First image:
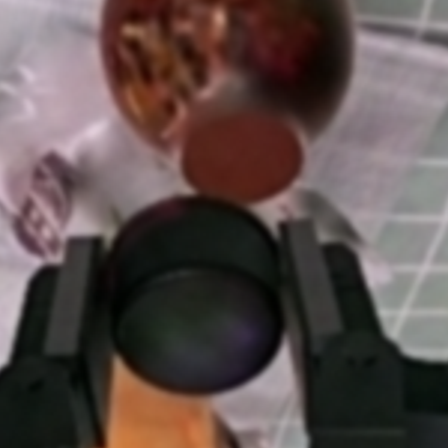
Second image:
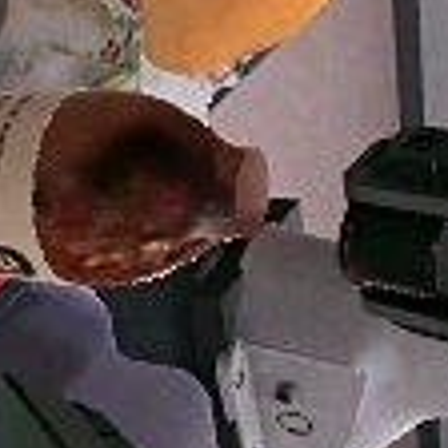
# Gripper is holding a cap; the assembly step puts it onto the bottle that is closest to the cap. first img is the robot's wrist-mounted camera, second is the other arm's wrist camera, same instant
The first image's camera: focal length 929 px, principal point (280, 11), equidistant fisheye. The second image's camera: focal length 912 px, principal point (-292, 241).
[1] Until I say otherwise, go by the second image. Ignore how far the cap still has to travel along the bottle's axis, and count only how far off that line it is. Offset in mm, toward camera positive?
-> -8.5 mm
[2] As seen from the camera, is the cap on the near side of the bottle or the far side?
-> far
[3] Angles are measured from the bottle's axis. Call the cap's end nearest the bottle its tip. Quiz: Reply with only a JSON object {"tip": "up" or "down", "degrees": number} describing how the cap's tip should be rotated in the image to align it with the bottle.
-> {"tip": "down", "degrees": 7.8}
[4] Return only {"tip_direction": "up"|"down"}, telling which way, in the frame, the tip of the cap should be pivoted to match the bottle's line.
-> {"tip_direction": "down"}
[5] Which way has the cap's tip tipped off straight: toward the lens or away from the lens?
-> Away from the lens, by 11.2°.
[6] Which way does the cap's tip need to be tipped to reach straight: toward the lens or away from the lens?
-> Toward the lens, by 11.2°.
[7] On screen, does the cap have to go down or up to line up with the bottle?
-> Up
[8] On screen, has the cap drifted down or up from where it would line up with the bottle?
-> Down
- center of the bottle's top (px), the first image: (242, 162)
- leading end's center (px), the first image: (193, 268)
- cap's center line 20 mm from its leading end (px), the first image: (198, 334)
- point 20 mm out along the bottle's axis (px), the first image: (250, 230)
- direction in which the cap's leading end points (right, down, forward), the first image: [-0.12, -0.33, 0.93]
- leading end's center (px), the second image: (372, 227)
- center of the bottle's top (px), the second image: (252, 193)
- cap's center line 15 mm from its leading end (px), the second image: (436, 238)
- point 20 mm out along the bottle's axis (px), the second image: (334, 196)
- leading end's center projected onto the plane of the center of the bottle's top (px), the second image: (261, 221)
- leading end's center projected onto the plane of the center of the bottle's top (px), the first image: (188, 172)
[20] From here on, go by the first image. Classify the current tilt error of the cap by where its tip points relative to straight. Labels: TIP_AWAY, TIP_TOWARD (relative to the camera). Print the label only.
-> TIP_AWAY
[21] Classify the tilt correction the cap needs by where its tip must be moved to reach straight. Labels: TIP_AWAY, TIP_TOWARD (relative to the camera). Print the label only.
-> TIP_TOWARD
